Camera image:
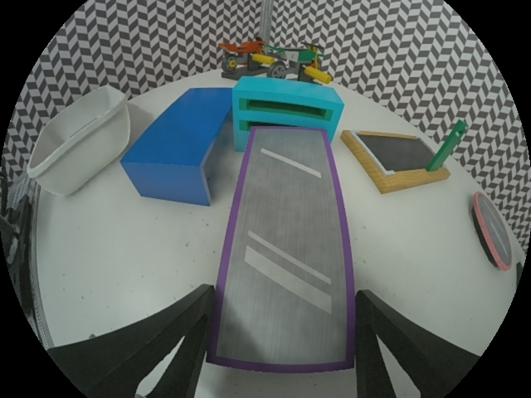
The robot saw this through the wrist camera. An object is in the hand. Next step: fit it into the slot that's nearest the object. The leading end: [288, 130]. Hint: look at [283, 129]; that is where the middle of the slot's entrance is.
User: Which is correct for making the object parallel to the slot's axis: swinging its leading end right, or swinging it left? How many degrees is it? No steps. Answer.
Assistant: 0 degrees
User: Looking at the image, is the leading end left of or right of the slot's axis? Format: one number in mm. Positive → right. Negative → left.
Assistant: 5.0
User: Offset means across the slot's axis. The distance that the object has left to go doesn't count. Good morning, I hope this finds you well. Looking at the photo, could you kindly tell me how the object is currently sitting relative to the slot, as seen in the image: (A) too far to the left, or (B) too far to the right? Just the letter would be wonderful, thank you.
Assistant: B
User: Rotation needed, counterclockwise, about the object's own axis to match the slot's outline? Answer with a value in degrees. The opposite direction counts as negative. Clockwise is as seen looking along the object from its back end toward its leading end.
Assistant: -7
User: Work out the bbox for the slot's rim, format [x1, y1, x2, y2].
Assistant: [246, 121, 320, 138]
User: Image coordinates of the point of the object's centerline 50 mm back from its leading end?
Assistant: [288, 166]
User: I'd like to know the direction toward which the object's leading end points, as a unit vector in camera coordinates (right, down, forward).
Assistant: [0.08, -0.81, 0.59]
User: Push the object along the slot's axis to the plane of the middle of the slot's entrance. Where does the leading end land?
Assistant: [288, 129]
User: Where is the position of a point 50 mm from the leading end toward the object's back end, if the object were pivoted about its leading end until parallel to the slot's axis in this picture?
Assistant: [288, 165]
